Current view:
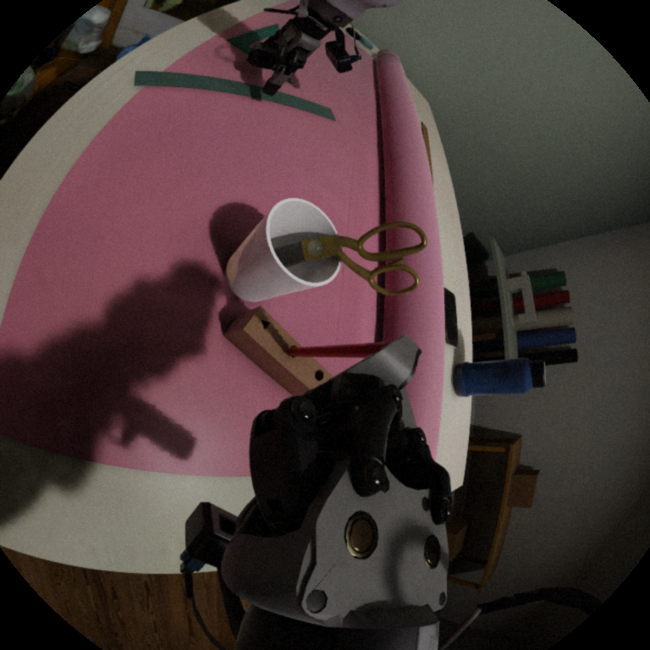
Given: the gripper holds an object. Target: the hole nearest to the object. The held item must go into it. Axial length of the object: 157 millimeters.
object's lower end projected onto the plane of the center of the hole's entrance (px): (288, 352)
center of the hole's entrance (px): (293, 351)
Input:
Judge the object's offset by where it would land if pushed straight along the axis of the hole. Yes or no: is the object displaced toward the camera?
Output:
Yes
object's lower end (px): (290, 352)
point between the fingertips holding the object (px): (374, 354)
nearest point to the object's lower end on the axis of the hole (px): (295, 351)
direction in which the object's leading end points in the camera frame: [-0.48, 0.10, 0.87]
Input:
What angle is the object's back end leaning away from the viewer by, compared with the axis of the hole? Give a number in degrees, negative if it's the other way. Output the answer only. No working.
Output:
-13
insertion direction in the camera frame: [-0.66, 0.14, 0.74]
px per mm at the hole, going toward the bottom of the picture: 1.0
